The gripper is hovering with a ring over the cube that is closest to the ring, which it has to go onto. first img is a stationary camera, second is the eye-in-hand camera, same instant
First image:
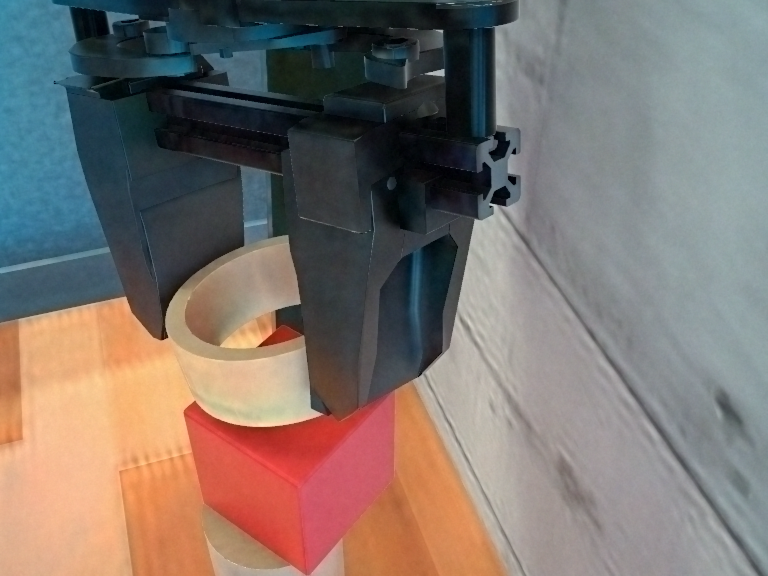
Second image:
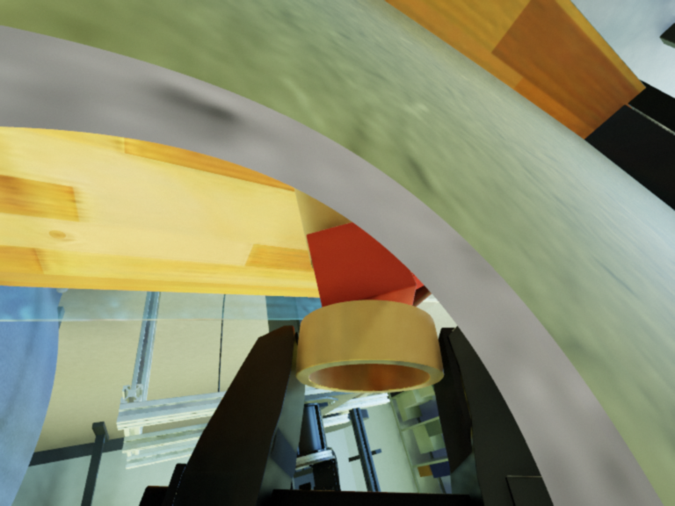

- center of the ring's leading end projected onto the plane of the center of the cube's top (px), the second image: (361, 312)
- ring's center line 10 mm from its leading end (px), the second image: (367, 362)
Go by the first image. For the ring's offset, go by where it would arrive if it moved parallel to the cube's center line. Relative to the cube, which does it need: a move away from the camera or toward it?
toward
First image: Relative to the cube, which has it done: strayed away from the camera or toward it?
away
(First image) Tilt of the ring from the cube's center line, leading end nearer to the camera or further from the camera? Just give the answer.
nearer
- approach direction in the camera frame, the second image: [-0.23, -0.79, 0.57]
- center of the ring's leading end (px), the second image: (366, 328)
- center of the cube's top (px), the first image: (290, 397)
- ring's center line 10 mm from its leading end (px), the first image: (280, 311)
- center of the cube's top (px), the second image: (371, 316)
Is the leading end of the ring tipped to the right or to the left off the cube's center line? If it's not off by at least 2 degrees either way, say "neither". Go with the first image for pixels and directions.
right
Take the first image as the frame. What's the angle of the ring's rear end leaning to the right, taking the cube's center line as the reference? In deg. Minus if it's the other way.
-9.0
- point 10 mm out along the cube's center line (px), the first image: (286, 362)
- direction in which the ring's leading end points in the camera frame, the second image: [0.01, -0.82, 0.58]
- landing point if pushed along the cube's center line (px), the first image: (295, 372)
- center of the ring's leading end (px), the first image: (293, 353)
